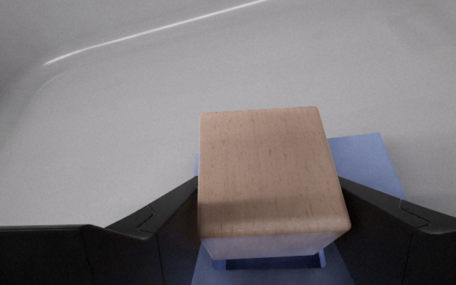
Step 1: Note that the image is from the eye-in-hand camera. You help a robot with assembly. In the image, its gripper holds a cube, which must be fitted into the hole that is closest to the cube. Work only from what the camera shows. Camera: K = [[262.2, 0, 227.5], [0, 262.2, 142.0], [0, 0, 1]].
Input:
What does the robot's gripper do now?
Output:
Tilt the cube's top 9° to the left and 7° further from the camera, pivoting on its bottom. Twist it 3° clockwise, as seen from its top. Then push it straight in.

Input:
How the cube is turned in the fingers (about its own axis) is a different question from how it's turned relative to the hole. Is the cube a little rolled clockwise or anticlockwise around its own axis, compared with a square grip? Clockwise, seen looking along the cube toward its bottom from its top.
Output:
anticlockwise

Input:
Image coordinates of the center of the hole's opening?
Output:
(263, 212)

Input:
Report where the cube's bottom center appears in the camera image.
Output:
(258, 205)

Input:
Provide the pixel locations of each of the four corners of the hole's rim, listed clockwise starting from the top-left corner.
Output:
(216, 171), (307, 162), (326, 267), (211, 270)

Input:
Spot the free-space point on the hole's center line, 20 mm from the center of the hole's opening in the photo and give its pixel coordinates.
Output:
(257, 195)

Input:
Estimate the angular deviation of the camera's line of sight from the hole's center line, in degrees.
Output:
22°

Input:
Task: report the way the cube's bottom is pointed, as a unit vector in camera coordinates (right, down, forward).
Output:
[0.04, 0.53, 0.85]

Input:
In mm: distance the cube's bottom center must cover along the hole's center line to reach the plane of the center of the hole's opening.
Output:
7 mm

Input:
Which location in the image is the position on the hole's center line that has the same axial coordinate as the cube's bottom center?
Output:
(261, 206)

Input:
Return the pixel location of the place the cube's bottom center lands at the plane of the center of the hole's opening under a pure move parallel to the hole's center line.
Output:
(260, 211)
